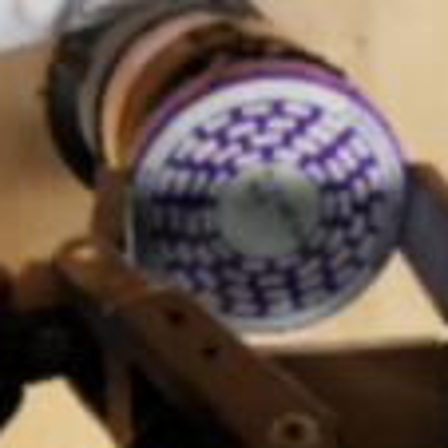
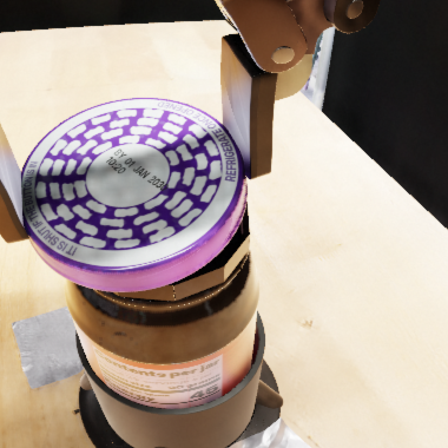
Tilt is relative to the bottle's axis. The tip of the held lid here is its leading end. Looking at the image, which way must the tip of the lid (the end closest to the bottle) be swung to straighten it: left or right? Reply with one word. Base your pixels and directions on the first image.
left
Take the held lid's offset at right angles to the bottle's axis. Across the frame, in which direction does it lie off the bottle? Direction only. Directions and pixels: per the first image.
left
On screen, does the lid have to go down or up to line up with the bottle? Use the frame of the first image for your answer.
Up
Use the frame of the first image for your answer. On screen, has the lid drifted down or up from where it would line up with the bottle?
Down
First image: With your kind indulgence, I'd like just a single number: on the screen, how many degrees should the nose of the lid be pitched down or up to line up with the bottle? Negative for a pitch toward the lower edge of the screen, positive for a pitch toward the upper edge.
-9°
